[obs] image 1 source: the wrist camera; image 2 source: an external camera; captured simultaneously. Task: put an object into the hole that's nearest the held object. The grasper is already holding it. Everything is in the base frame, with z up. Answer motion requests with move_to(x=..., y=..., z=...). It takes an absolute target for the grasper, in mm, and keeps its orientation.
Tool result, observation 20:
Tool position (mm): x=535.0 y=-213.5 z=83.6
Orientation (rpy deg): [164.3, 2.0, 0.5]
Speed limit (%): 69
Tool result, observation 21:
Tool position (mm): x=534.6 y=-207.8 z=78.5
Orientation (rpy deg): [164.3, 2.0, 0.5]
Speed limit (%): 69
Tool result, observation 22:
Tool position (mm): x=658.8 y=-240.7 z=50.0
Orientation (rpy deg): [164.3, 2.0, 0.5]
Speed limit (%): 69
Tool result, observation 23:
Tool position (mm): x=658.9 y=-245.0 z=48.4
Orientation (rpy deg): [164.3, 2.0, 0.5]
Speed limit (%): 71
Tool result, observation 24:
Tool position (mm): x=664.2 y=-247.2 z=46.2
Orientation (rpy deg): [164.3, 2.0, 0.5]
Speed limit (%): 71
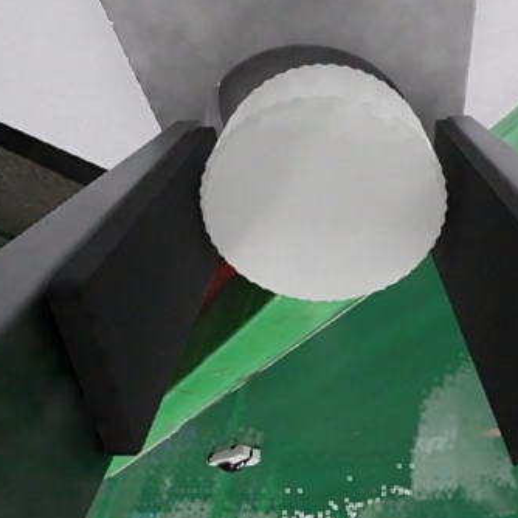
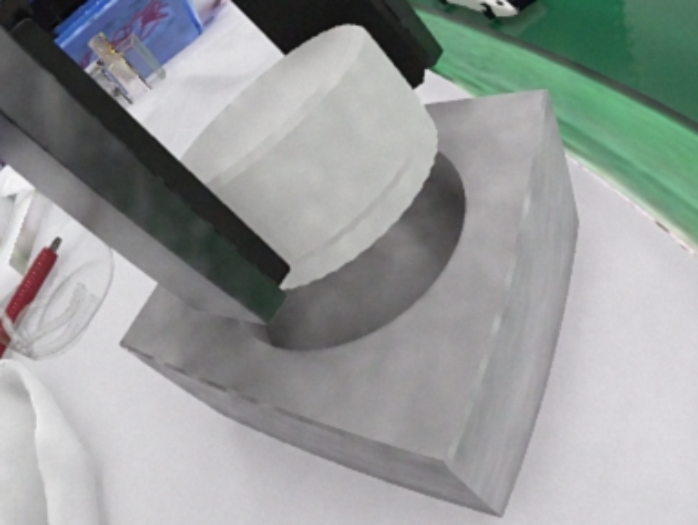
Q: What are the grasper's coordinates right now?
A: x=664.2 y=-247.2 z=46.2
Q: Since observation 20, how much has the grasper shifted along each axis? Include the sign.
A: x=129.2 y=-33.7 z=-37.4
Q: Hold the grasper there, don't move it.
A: move_to(x=664.2, y=-247.2, z=46.2)
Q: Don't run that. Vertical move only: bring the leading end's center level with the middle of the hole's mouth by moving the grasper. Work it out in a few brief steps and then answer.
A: Now at x=664.2 y=-247.2 z=46.2
Move by x=0.0 y=0.0 z=-5.4
x: 664.2 + 0.0 = 664.2
y: -247.2 + 0.0 = -247.2
z: 46.2 - 5.4 = 40.8
=> move_to(x=664.2, y=-247.2, z=40.8)
